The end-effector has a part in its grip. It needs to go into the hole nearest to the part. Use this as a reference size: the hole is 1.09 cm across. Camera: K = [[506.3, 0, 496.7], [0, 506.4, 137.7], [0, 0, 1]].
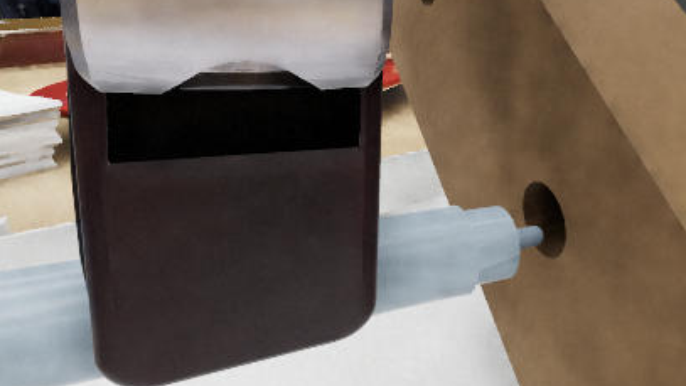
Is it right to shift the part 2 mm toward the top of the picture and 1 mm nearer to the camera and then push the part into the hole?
No. Swing the part's tail end 4.6° toward the bottom of the picture and 3.9° further from the camera, pivoting on its leading end. Then make that move, and push it straight in.
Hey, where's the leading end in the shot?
(542, 234)
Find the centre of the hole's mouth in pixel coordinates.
(543, 219)
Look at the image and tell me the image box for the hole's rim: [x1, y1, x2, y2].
[523, 181, 565, 258]
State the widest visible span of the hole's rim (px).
80 px
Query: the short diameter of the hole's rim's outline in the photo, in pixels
38 px
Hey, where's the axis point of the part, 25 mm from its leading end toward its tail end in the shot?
(364, 267)
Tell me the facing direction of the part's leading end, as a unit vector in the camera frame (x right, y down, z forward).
[0.87, -0.06, 0.48]
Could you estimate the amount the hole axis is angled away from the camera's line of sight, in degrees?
60.7°
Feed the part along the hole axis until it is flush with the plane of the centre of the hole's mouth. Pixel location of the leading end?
(543, 233)
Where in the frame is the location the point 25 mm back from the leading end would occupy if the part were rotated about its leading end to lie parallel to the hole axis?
(364, 285)
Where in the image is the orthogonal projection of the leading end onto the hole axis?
(541, 220)
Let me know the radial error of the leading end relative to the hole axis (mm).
2 mm
